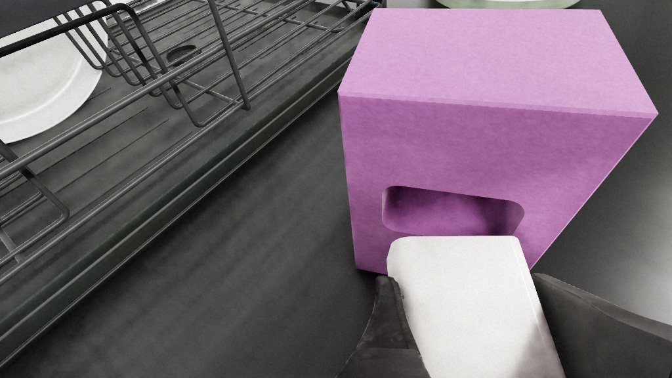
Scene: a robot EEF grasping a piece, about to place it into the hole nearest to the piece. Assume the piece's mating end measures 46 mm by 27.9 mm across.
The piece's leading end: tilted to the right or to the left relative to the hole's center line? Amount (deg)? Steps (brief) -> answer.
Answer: Leading end at (448, 250)
30 mm back along its center line: (465, 336)
If it were straight, that would be at (444, 331)
The difference has a component of 22.5 px to the right
At about 3.3 px/mm, that's 22.5 / 3.3 = 6.8 mm
Its rear end leans asin(6.8 / 30) = 13° that way, so its leading end points to the left
=> left, 13°
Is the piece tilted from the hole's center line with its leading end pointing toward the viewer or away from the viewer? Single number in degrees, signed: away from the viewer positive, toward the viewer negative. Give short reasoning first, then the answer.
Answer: If it were straight, the piece would be seen about 60° from end-on
It's seen about 69° from end-on
Its rear end leans 69 - 60 = 9° away from the viewer, so its leading end points toward the viewer
=> -9
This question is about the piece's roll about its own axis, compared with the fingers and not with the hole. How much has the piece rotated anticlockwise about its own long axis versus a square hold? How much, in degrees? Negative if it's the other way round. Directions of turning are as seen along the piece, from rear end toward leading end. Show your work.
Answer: Across its leading end, its midline runs from (388, 251) to (508, 250)
Square in the fingers, that would run from (388, 251) to (508, 250)
So it's rolled about 0°
=> 0
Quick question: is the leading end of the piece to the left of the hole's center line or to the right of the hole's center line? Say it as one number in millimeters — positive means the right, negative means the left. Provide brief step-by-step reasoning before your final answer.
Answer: Leading end at (448, 250), hole at (446, 217)
Gap along the axis ≈ 6.7 mm
Pushed straight in, it lands at (449, 236)
Its miss has a component of 4.0 px to the right
Scale that way ≈ 2.78 px/mm
Offset = 4.0 / 2.78 = 1.4 mm
=> +1.4
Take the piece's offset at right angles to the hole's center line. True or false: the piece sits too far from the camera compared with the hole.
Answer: True
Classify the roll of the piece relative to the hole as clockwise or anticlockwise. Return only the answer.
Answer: clockwise
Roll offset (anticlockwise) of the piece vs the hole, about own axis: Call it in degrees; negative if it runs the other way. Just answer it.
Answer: -5
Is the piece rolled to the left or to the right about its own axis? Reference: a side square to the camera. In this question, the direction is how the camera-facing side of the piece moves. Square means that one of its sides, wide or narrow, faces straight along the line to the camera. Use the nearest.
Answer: right
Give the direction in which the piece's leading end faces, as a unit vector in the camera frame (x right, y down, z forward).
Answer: [0.00, -0.84, 0.55]
